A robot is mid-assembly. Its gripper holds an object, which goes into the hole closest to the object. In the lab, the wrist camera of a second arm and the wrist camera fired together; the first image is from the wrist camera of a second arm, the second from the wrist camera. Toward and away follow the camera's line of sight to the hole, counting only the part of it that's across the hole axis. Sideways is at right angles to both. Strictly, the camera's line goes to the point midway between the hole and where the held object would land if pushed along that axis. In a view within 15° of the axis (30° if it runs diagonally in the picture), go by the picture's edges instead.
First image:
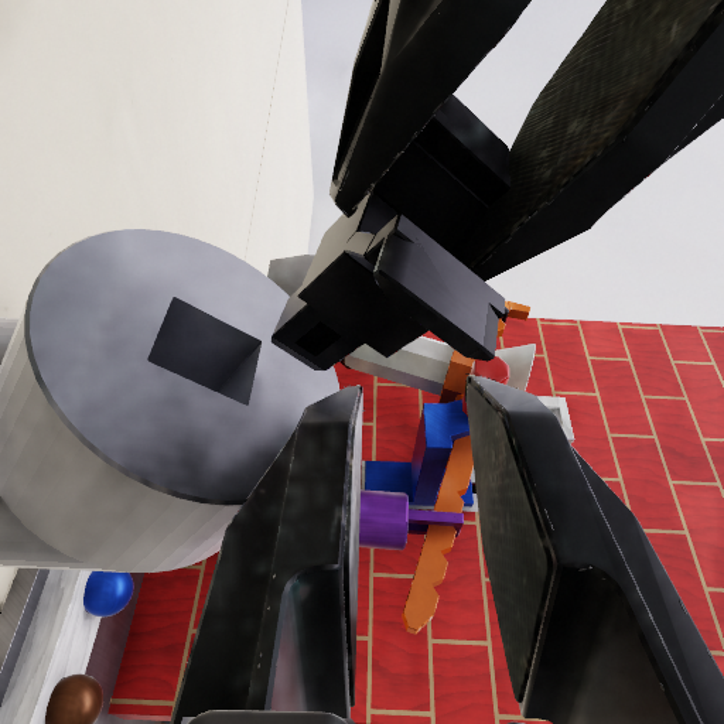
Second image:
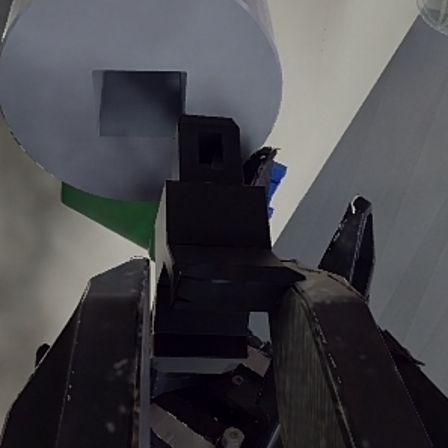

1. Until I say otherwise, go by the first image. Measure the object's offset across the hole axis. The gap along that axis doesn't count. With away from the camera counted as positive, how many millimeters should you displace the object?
-6.6 mm

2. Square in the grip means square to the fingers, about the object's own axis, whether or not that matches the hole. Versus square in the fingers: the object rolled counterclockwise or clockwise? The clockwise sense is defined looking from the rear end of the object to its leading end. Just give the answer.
Clockwise

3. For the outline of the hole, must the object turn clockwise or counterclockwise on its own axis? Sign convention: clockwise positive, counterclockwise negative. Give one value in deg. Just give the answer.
-6

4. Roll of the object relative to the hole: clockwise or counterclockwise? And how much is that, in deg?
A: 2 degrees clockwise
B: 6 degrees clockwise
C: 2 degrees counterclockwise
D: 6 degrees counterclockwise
B

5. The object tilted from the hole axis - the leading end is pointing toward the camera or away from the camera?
Away

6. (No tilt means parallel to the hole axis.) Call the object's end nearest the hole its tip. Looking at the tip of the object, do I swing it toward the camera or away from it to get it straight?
Toward

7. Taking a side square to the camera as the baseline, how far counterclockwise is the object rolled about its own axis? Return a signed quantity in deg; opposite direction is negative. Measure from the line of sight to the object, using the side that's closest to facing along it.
22

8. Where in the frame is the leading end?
(299, 341)

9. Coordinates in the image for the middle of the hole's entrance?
(210, 350)

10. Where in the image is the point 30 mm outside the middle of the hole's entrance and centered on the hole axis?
(294, 240)

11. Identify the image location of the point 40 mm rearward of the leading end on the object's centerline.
(446, 218)

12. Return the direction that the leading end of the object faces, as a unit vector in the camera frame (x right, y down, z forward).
[-0.59, 0.40, 0.70]

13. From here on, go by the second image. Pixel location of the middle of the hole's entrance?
(140, 105)

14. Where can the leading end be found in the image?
(203, 128)

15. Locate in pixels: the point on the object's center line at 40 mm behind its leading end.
(213, 315)

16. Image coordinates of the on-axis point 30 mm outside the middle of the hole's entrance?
(136, 209)

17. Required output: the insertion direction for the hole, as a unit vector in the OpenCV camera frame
[-0.01, -0.79, 0.61]

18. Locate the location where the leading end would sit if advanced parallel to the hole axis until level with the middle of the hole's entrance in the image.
(201, 97)

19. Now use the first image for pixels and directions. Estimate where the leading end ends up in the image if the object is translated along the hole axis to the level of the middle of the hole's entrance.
(272, 370)

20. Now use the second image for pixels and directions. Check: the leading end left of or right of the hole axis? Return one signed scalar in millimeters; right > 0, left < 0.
13.1

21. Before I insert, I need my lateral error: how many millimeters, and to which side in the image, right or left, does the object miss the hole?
13.1 mm, right
